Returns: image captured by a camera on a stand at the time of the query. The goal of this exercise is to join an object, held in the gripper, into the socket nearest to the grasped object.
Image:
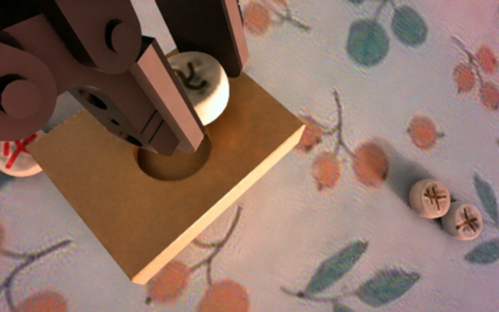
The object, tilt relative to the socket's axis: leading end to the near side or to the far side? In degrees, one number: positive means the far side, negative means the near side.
-7.6

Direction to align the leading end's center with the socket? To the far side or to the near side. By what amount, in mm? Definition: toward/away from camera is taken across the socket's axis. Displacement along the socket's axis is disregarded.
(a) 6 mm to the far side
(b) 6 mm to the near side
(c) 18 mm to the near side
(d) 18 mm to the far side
b

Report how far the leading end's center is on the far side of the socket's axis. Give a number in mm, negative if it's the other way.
6

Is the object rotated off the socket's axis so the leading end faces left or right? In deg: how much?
9.6° right

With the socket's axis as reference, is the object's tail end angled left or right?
left

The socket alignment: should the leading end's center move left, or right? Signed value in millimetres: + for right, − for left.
-10

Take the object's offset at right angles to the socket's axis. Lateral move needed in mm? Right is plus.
-10 mm
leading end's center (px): (193, 100)
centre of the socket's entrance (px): (172, 144)
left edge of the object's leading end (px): (159, 112)
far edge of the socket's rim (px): (165, 112)
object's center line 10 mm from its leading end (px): (184, 78)
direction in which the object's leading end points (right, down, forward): [0.14, 0.48, 0.87]
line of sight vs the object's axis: 42.2°
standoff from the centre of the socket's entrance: 15 mm
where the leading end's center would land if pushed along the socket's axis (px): (198, 123)
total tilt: 12.3°
